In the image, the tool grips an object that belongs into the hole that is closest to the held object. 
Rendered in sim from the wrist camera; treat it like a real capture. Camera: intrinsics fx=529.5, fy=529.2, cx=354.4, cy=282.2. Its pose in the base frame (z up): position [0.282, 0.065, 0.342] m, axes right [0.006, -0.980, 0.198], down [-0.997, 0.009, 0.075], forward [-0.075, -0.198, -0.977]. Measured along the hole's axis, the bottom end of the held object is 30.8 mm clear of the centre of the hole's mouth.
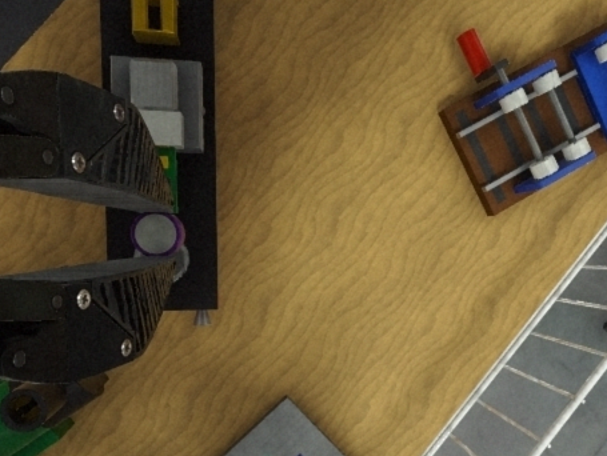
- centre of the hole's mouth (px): (161, 259)
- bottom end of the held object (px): (161, 234)
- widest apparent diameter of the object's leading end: 49 px
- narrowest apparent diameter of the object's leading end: 46 px
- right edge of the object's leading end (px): (185, 234)
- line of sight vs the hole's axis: 8.8 degrees
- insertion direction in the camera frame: [-0.20, -0.08, 0.98]
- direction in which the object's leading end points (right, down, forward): [-0.16, -0.08, 0.98]
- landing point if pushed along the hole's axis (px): (172, 235)
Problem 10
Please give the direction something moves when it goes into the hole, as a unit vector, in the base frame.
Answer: [0.00, 0.00, -1.00]
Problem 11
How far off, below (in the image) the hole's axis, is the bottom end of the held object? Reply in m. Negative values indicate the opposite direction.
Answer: -0.0106
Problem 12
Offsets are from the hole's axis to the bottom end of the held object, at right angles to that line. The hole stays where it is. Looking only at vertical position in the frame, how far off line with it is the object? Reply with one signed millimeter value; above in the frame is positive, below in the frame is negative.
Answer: +10.6 mm
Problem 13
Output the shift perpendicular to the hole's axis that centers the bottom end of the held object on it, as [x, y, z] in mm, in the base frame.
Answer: [-10.6, 5.0, 0.0]
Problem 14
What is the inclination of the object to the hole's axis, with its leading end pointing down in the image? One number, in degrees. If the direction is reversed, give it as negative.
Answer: -0.1
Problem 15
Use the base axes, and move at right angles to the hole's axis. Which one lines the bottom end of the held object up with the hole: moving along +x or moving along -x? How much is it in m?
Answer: 0.0106 m -x
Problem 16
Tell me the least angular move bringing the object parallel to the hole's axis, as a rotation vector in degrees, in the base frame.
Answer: [2, 0, 0]
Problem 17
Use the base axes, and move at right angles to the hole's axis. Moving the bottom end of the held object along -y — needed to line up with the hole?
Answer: no
